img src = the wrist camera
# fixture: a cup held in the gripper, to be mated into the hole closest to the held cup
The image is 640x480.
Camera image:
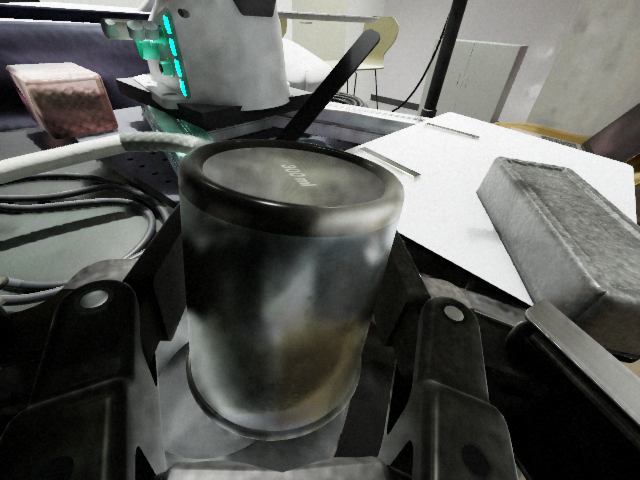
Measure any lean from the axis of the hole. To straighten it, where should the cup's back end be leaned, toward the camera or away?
It should be leaned toward the camera.

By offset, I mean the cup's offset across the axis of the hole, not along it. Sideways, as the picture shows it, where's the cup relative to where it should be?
Too far right

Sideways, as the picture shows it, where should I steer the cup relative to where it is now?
Further left

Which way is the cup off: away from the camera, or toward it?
toward

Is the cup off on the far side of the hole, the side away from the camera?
No

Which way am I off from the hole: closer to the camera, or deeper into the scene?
Closer to the camera.

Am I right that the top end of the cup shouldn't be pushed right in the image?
Yes

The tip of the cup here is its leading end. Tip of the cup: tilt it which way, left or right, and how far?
7° to the right

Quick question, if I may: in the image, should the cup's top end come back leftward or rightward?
It should come back 7° leftward.
